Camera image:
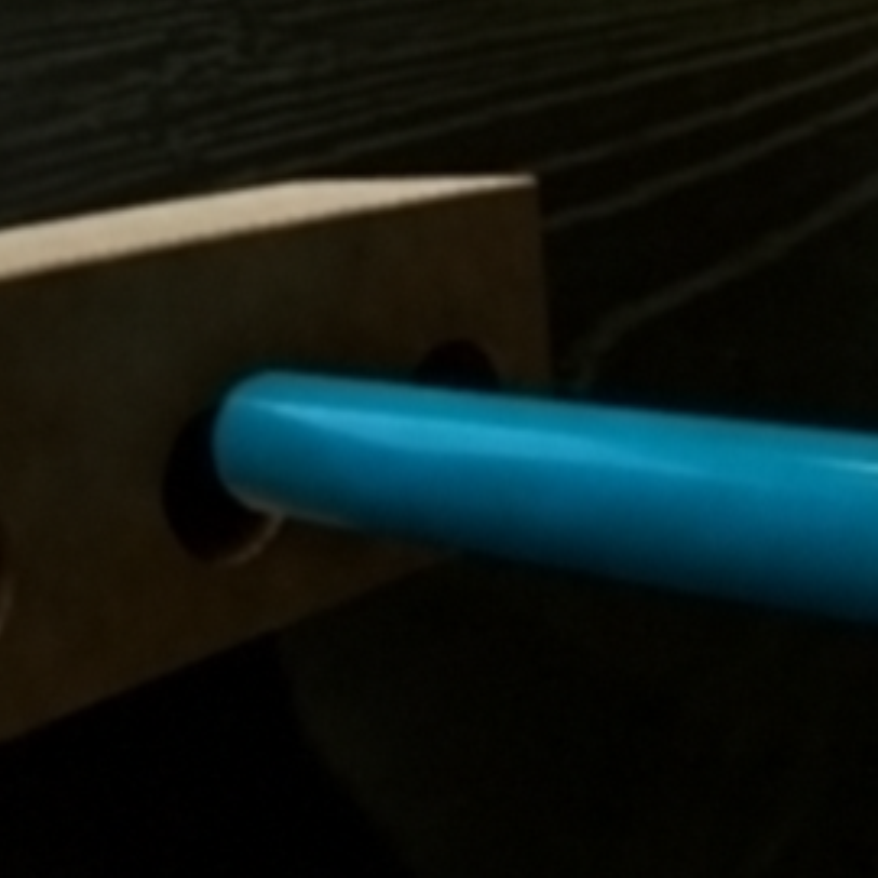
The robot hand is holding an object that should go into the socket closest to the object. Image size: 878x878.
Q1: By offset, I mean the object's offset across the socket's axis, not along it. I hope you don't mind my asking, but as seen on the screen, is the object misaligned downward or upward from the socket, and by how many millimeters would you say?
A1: Upward, 2.6 mm
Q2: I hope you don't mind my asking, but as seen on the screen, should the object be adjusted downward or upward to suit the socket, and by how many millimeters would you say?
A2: Downward, 2.6 mm
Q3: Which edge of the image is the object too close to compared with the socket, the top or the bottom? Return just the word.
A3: top
